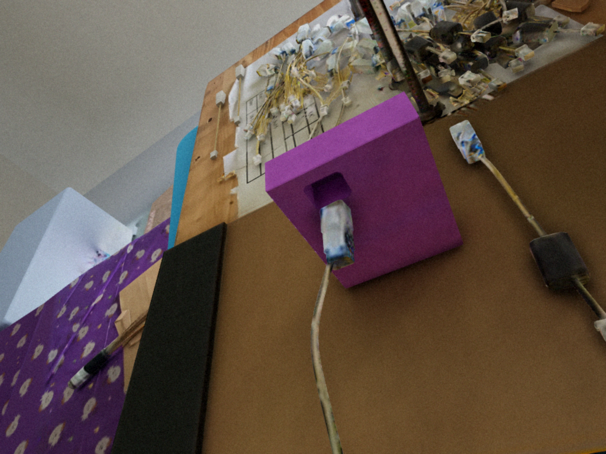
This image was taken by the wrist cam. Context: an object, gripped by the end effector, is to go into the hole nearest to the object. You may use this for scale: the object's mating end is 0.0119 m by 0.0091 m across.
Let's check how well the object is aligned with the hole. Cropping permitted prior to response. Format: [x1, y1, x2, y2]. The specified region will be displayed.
[270, 150, 410, 290]
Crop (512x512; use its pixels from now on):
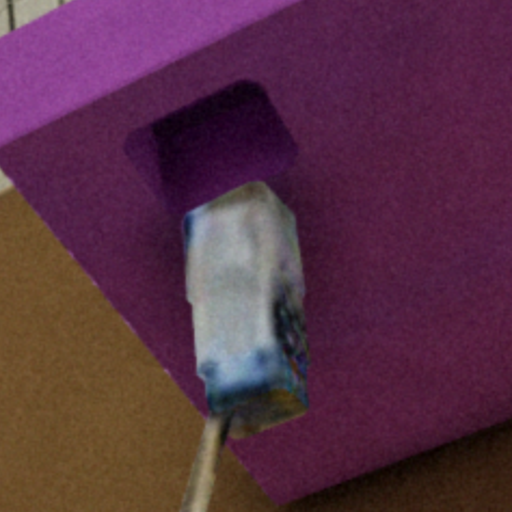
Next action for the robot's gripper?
Tilt the object's back end 3.0° right and 3.0° towards the camera, pivoting on its leading end. Turn it 7.9° clockwise, as seen from its back end. Shift the object 9.5 mm towards the camera. Then push it straight in.
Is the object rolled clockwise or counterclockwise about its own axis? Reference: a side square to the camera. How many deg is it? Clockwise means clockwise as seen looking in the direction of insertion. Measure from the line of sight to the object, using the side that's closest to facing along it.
counterclockwise, 26.8°
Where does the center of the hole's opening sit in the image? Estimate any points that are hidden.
[211, 150]
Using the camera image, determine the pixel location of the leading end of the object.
[237, 213]
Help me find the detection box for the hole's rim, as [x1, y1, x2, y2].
[114, 72, 306, 220]
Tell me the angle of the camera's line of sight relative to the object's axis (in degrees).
46.3°
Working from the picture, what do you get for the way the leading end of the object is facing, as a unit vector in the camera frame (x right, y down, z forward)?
[-0.04, -0.75, 0.66]
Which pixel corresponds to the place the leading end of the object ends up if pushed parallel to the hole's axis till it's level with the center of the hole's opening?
[235, 206]
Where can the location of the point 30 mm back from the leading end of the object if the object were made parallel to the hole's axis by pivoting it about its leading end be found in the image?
[278, 404]
